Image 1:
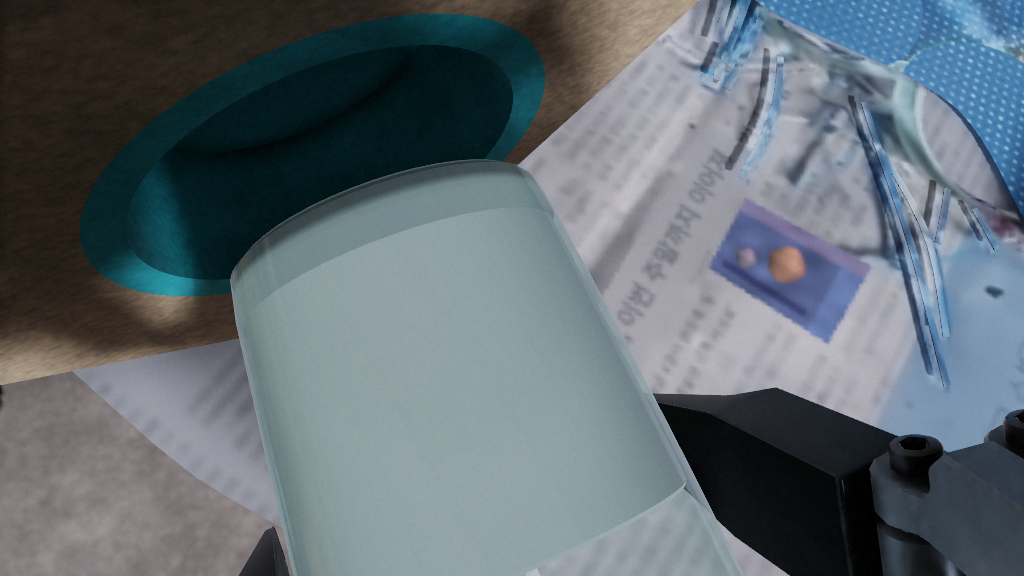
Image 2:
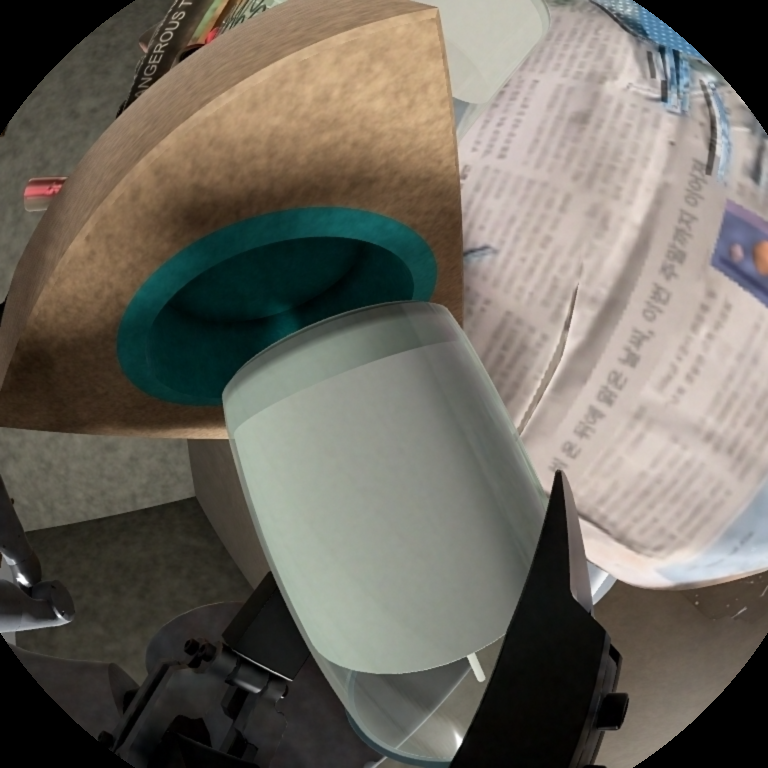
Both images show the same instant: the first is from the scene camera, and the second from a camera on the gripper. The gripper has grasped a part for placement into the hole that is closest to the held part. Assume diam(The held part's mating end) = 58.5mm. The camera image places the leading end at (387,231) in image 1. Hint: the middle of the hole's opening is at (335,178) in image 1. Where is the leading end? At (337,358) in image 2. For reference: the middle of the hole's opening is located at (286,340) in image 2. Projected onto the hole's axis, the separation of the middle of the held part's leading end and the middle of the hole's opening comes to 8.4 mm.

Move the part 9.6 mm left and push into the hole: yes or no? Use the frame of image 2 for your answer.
No. Swing the part's rear end 6 degrees toward the camera, pivoting on its leading end. Then make that move, and slide it straight in.
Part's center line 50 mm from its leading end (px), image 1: (493,517)
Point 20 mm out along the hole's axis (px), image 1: (387,287)
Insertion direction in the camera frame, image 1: [-0.45, -0.86, 0.23]
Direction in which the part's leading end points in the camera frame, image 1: [-0.36, -0.91, 0.18]
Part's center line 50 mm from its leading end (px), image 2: (421,561)
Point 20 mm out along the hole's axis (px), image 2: (313,422)
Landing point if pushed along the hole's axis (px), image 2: (325,327)
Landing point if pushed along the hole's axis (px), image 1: (366,189)
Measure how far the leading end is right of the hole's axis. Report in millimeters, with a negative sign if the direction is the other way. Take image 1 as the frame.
+3.9
